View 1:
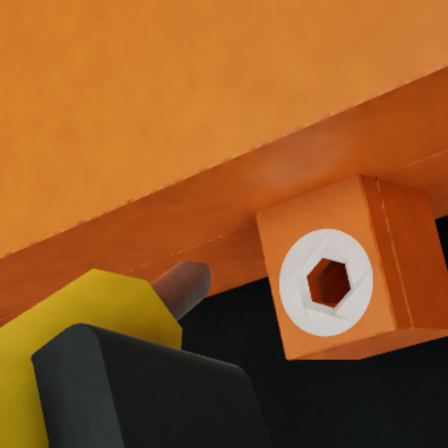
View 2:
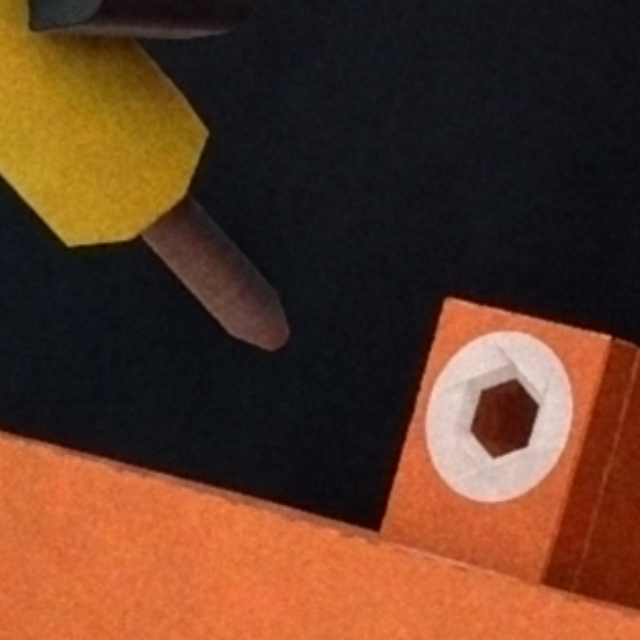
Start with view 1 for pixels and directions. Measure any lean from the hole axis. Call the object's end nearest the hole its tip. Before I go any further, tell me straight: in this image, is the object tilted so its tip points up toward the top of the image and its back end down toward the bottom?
Yes
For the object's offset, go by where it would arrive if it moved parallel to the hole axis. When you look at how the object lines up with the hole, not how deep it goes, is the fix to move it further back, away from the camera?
Yes
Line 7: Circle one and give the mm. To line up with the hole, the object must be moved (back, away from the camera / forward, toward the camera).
Back, away from the camera, 1.9 mm
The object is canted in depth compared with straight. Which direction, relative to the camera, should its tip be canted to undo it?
Toward the camera
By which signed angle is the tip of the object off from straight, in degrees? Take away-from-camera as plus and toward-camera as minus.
+16°
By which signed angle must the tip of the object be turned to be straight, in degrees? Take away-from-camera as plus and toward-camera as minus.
-16°
